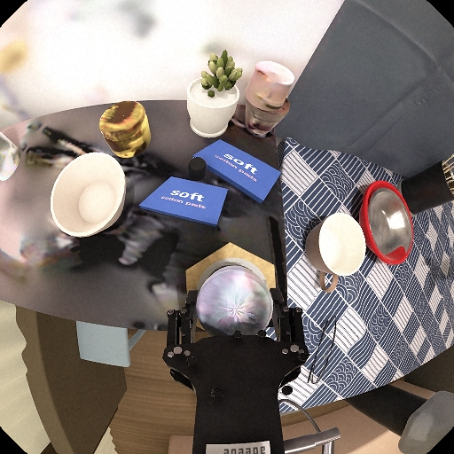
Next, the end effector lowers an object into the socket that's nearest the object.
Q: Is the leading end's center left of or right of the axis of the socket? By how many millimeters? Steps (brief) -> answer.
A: Leading end at (234, 295), socket at (233, 294)
Gap along the axis ≈ 6.7 mm
Pushed straight in, it lands at (232, 294)
Its miss has a component of 0.7 px left
Scale that way ≈ 0.96 px/mm
Offset = 0.7 / 0.96 = 0.7 mm
Answer: Left, 0.7 mm
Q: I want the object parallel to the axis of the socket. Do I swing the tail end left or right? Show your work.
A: Leading end at (234, 295)
30 mm back along its center line: (234, 303)
If it were straight, that would be at (240, 299)
The difference has a component of 6.1 px left
At about 1.15 px/mm, that's 6.1 / 1.15 = 5.3 mm
Its tail end leans asin(5.3 / 30) = 10° that way, so its leading end points right
Answer: Right
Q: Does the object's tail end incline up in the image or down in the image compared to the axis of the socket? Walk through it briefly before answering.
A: Leading end at (234, 295)
30 mm back along its center line: (234, 303)
If it were straight, that would be at (240, 299)
The difference has a component of 3.9 px down in the image
At about 1.14 px/mm, that's 3.9 / 1.14 = 3.4 mm
Its tail end leans asin(3.4 / 30) = 7° that way, so its leading end points up in the image
Answer: Down
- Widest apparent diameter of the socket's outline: 60 px
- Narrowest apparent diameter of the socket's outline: 58 px
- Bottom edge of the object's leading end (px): (233, 323)
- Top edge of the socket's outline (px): (233, 264)
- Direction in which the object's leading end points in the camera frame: [0.02, 0.10, 0.99]
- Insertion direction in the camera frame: [-0.16, 0.21, 0.96]
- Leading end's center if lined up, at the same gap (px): (234, 294)
